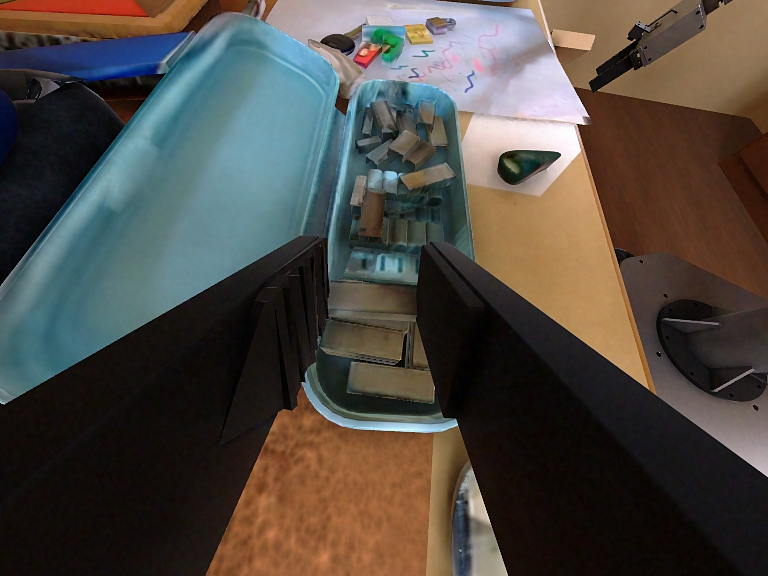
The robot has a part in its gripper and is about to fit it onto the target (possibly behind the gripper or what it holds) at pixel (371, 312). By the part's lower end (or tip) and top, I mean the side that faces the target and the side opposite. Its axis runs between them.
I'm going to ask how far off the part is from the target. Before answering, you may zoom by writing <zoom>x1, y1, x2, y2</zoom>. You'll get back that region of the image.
<zoom>290, 240, 450, 400</zoom>
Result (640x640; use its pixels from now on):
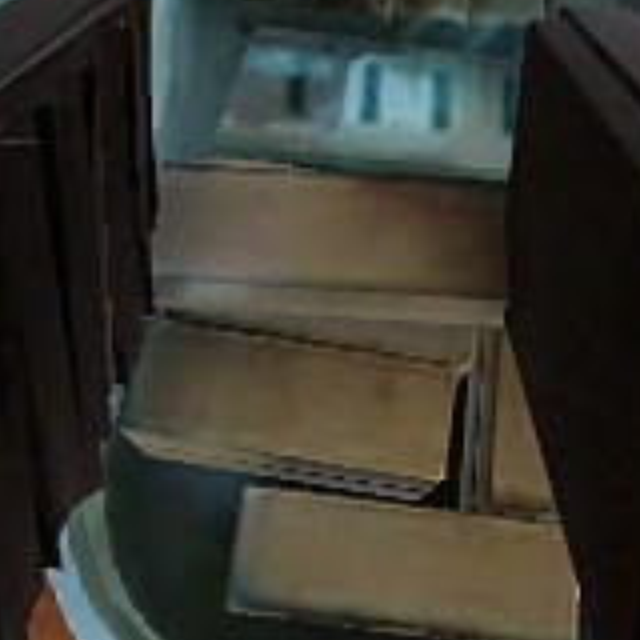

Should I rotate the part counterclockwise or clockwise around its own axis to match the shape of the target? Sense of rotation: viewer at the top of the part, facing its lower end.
clockwise

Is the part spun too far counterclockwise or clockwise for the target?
Counterclockwise

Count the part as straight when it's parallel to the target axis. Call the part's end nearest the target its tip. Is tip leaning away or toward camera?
toward

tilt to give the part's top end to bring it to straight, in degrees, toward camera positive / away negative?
+5°

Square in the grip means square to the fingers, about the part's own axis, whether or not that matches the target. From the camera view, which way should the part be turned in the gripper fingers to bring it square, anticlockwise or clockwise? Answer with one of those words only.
anticlockwise

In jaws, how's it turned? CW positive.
+2°

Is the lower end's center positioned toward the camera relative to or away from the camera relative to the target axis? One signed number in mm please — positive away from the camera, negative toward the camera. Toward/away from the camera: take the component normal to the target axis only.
0

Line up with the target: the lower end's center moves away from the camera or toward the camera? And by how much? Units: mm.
0 mm
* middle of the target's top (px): (325, 288)
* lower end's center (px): (332, 258)
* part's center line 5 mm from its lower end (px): (333, 235)
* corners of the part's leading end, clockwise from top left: (171, 193), (499, 214), (502, 326), (152, 305)
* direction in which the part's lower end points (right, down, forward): [-0.06, 0.48, 0.87]
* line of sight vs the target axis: 18°
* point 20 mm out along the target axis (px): (331, 218)
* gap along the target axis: 9 mm
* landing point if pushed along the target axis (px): (330, 285)
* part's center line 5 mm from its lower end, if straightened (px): (334, 240)
